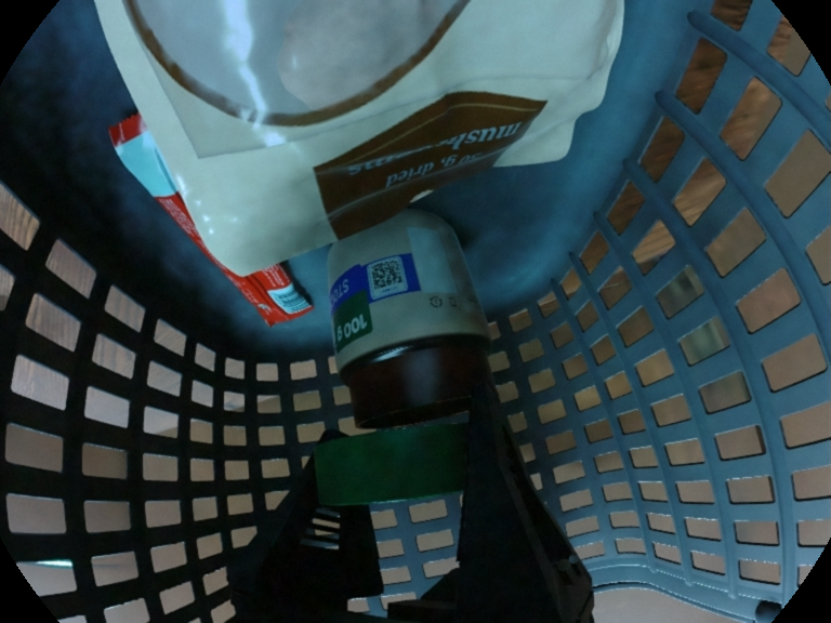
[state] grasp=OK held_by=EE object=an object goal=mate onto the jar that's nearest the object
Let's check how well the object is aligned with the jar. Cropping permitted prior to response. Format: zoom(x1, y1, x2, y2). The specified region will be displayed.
zoom(200, 233, 590, 623)
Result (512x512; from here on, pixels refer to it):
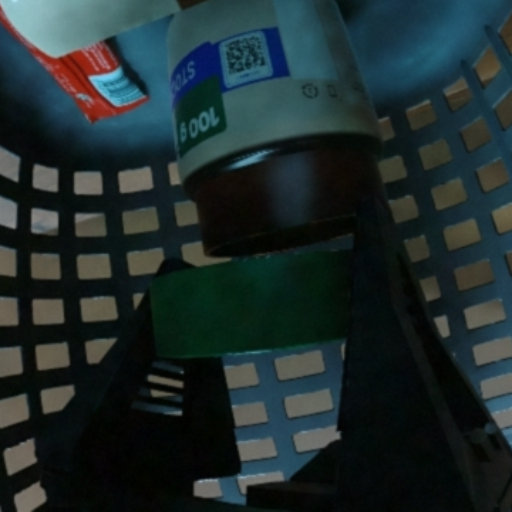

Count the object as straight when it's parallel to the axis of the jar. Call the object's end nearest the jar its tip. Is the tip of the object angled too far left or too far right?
Too far right

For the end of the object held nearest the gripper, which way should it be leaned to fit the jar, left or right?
right

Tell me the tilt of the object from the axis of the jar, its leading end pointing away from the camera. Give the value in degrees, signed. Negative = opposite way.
6

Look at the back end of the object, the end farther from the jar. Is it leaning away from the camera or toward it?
Toward it

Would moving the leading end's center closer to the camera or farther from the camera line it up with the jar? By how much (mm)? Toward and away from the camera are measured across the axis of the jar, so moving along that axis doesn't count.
Hard to tell from this view: probably between 3 mm farther and 18 mm farther. A closer look or another angle would help.
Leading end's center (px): (268, 276)
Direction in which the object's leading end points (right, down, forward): [-0.14, -0.85, 0.51]
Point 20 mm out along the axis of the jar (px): (313, 300)
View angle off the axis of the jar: 83°
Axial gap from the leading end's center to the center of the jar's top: 10 mm
